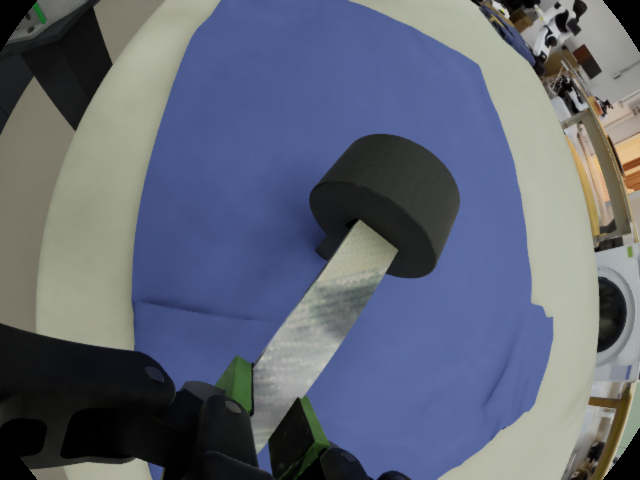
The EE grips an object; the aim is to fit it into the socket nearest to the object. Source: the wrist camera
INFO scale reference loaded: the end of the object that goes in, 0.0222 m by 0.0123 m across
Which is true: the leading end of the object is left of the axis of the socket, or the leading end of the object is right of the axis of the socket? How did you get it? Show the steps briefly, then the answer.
Leading end at [374, 238], socket at [368, 237]
Gap along the axis ≈ 0.5 mm
Pushed straight in, it lands at [374, 237]
Its miss has a component of 5.6 px right
Scale that way ≈ 2.16 px/mm
Offset = 5.6 / 2.16 = 2.6 mm
Answer: right
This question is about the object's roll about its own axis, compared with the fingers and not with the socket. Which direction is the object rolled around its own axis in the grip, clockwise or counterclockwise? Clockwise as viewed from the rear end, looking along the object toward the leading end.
counterclockwise
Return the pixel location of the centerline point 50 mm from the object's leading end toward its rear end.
[311, 332]
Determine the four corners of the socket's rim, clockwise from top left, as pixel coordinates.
[343, 224], [355, 217], [393, 250], [379, 254]
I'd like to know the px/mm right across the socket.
2.1
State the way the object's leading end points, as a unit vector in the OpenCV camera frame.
[0.56, -0.76, 0.32]
